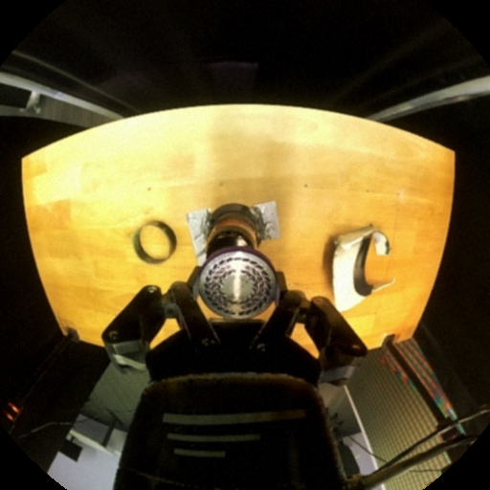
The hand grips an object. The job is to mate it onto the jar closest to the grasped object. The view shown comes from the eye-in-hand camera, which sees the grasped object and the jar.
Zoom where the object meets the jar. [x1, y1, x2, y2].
[160, 180, 330, 350]
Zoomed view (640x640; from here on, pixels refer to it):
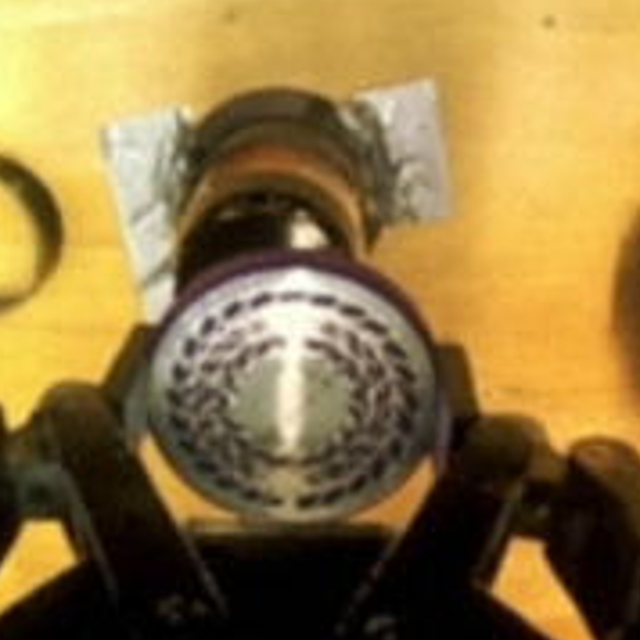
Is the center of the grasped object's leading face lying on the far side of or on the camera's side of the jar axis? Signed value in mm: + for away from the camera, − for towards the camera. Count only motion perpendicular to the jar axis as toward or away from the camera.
-13.6
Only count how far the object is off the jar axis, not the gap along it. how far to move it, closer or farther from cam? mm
farther, 13.6 mm
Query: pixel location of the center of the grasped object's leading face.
(292, 388)
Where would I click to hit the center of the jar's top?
(262, 297)
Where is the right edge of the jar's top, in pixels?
(352, 307)
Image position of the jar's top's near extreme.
(271, 210)
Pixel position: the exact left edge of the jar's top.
(173, 287)
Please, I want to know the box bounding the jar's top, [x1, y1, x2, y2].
[173, 209, 353, 377]
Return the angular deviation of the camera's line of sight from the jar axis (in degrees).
22 degrees
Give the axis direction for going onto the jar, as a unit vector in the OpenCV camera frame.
[-0.01, -0.31, 0.95]
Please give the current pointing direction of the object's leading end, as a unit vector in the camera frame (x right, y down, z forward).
[-0.01, -0.28, 0.96]
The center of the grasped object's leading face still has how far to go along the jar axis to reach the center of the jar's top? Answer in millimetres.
Unclear at this size: roughly 68 to 95 mm. A closer look would settle it.
